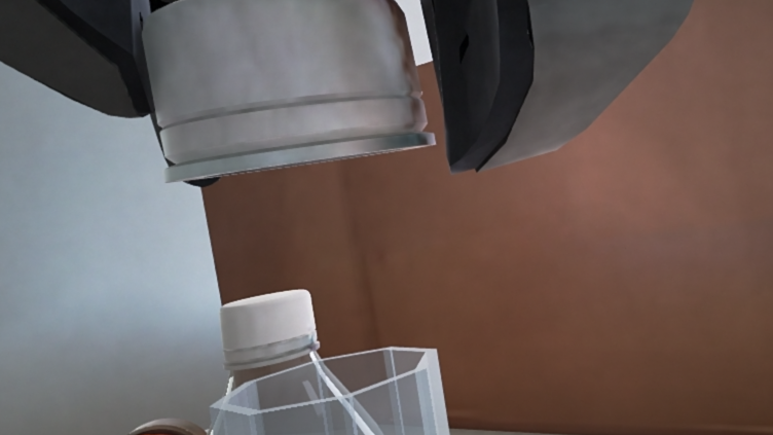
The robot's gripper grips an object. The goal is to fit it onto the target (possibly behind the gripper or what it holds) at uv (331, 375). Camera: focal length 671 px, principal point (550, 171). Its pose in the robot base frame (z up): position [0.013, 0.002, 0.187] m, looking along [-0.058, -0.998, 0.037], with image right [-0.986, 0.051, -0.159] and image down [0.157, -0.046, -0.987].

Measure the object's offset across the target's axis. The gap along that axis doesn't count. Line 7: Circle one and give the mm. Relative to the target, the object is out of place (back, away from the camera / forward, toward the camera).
Back, away from the camera, 2.8 mm

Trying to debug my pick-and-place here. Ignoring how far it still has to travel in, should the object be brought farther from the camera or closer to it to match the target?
Closer

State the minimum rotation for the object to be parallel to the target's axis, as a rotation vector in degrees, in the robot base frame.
[5, 1, 0]

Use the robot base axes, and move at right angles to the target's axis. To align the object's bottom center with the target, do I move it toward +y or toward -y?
+y

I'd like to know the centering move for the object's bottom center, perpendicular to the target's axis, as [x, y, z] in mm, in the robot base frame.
[0.2, 3.0, 0.0]

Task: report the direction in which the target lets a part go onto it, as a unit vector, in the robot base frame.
[0.00, 0.00, -1.00]

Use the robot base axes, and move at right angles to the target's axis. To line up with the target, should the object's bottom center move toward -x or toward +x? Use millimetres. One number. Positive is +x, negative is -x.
0.2

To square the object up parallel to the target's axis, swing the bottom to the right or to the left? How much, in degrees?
Left, 1°

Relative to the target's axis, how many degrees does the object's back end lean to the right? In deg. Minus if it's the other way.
-1

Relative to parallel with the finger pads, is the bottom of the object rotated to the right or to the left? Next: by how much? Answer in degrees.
0°

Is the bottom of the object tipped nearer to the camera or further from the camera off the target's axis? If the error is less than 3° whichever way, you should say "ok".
Further
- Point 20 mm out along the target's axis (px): (308, 218)
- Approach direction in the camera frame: [0.16, 0.99, -0.04]
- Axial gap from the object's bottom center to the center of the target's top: 27.3 mm
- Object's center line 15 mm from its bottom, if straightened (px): (292, 51)
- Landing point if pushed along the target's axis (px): (339, 369)
